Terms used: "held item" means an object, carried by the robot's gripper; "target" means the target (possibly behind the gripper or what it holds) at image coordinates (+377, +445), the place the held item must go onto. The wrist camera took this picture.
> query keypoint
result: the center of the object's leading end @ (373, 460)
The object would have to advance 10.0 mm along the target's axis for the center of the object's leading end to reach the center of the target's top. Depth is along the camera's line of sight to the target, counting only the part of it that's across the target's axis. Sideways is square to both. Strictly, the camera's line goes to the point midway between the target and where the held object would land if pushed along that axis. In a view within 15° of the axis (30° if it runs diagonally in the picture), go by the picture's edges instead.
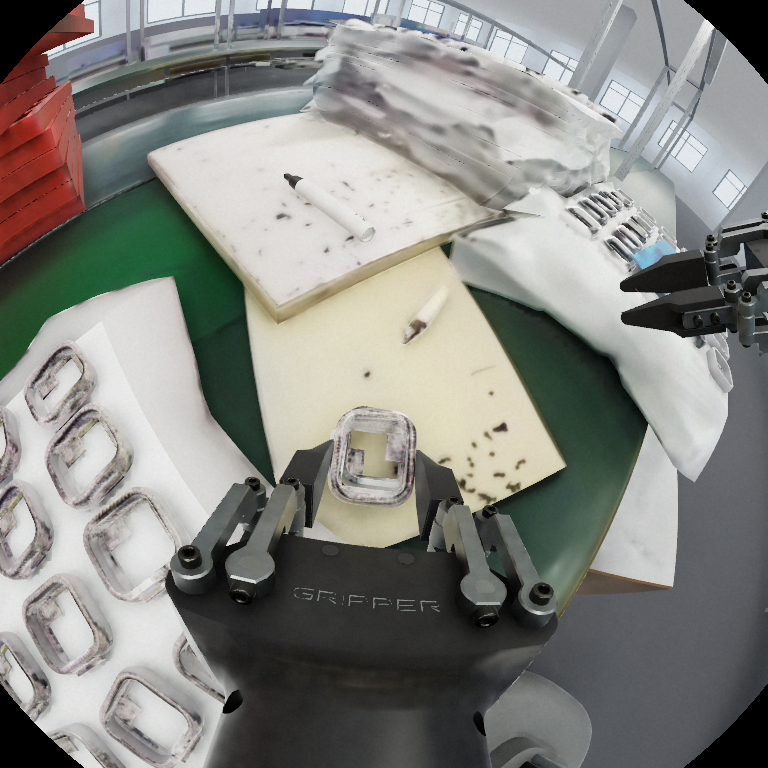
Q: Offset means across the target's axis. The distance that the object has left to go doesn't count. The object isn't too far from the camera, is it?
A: No, it isn't.

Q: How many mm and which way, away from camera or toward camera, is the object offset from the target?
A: 13 mm toward the camera.

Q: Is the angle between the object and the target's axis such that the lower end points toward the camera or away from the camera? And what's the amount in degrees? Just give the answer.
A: 4 degrees away

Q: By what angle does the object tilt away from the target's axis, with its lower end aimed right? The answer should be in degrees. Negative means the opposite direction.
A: 6

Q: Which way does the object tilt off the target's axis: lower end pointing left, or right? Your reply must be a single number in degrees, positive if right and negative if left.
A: 6

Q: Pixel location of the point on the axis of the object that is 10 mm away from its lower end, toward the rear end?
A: (374, 454)

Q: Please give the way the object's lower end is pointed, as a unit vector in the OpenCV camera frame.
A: [-0.09, 0.49, 0.87]

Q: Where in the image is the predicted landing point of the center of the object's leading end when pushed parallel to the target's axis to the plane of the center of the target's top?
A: (369, 465)

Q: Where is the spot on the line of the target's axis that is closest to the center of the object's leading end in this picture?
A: (381, 439)

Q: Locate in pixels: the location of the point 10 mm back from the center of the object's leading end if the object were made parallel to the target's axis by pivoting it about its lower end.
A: (376, 454)

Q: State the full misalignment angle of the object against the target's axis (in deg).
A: 7
